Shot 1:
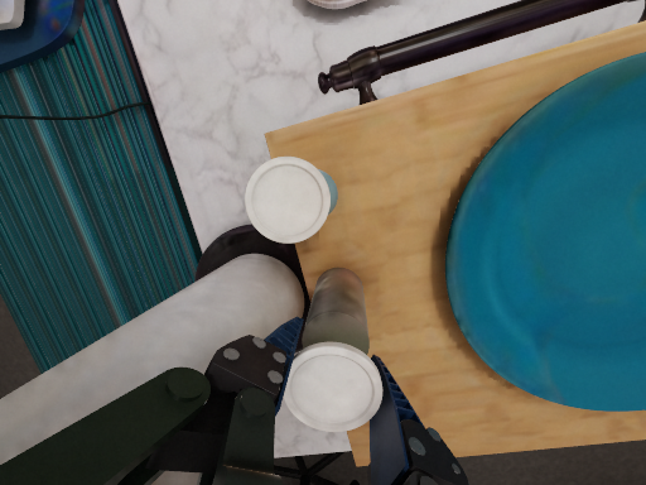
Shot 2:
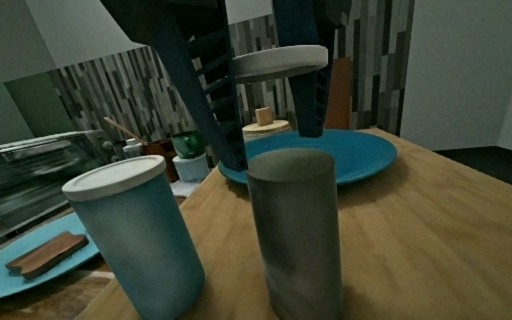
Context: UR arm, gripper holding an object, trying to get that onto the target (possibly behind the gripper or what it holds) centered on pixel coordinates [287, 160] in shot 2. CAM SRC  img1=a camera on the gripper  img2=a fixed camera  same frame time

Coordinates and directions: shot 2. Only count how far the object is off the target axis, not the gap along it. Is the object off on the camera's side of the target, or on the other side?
the other side
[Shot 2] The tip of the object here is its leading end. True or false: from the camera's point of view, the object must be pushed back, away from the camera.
False
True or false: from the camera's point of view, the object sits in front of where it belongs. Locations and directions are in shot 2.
False
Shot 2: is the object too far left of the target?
yes
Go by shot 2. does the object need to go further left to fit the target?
no
